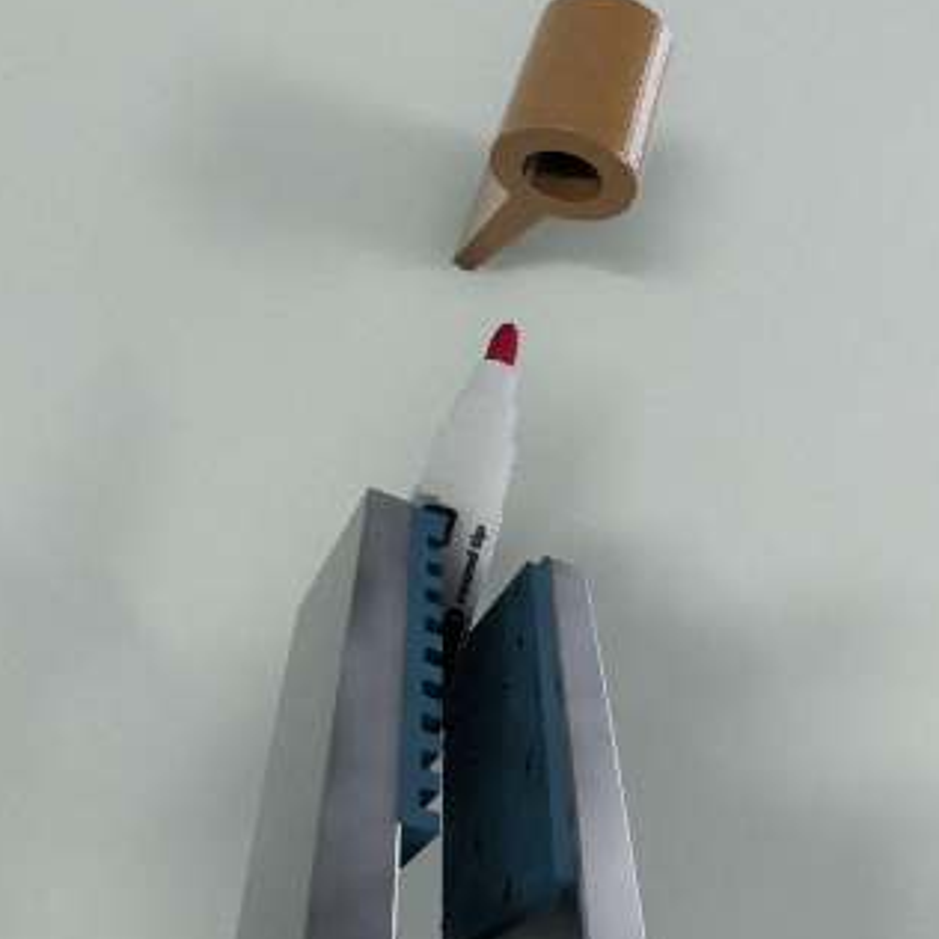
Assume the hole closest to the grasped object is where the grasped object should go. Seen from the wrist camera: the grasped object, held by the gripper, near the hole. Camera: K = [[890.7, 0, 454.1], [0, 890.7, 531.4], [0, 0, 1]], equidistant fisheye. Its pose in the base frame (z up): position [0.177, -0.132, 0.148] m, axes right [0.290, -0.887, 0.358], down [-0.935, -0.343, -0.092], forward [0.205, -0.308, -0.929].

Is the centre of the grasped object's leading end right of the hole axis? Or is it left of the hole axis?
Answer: Left
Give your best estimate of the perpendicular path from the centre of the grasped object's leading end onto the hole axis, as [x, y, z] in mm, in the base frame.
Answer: [0.0, -1.2, -1.3]
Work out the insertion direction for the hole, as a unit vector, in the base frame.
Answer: [1.00, 0.00, 0.00]
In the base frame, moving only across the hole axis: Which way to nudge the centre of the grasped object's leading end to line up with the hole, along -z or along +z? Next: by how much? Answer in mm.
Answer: 1.3 mm -z
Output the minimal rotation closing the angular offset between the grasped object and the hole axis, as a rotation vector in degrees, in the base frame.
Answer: [0, -2, 0]
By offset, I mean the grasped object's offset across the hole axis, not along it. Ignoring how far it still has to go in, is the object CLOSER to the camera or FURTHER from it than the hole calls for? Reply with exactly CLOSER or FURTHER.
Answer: CLOSER
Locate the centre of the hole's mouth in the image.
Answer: (562, 177)
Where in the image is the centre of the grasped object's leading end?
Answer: (510, 323)
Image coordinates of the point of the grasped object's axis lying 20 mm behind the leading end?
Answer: (471, 453)
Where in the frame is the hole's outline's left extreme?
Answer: (522, 164)
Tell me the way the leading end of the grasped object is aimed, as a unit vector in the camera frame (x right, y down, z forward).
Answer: [0.28, -0.93, 0.23]
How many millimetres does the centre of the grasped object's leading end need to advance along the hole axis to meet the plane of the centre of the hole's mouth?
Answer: 28.0 mm
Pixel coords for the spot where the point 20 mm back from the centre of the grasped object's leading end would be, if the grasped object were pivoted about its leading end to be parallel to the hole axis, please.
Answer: (469, 453)
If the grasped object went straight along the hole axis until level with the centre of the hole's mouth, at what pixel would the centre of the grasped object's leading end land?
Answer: (559, 169)
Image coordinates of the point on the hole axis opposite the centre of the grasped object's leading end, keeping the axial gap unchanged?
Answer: (514, 330)
